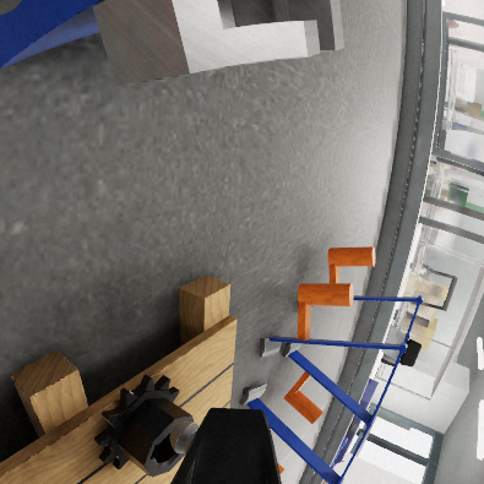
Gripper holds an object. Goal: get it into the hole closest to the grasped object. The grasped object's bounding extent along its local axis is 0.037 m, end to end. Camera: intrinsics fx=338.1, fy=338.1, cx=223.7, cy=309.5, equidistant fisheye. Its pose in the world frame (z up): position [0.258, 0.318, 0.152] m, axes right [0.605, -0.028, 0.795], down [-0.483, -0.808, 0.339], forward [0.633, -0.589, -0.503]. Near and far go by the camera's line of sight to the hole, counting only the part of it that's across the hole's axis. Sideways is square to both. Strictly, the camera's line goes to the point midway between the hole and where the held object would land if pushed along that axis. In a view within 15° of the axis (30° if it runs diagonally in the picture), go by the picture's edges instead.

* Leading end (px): (177, 432)
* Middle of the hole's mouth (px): (169, 447)
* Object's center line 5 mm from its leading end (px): (185, 437)
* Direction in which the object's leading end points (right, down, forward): [-0.81, -0.32, 0.50]
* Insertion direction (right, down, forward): [-0.80, -0.34, 0.50]
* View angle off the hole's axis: 64°
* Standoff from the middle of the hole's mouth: 6.3 mm
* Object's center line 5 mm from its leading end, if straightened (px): (185, 437)
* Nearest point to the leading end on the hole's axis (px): (179, 454)
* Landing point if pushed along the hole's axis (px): (167, 425)
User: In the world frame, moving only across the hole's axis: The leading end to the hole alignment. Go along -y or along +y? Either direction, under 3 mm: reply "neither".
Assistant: -y
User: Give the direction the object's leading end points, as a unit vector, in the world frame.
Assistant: [-0.02, -0.01, -1.00]
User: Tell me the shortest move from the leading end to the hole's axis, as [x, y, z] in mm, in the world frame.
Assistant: [-2.4, -17.8, 0.0]
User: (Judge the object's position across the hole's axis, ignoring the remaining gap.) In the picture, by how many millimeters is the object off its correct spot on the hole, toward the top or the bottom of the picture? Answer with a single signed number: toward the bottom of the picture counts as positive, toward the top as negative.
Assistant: -8.4 mm
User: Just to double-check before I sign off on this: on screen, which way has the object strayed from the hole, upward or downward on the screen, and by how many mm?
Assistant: Upward, 8.4 mm
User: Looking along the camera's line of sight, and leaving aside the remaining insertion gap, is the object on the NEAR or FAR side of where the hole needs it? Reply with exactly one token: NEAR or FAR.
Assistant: NEAR
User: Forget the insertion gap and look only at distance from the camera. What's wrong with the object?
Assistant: Too close to the camera.
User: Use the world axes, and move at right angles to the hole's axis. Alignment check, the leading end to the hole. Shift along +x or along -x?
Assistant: -x
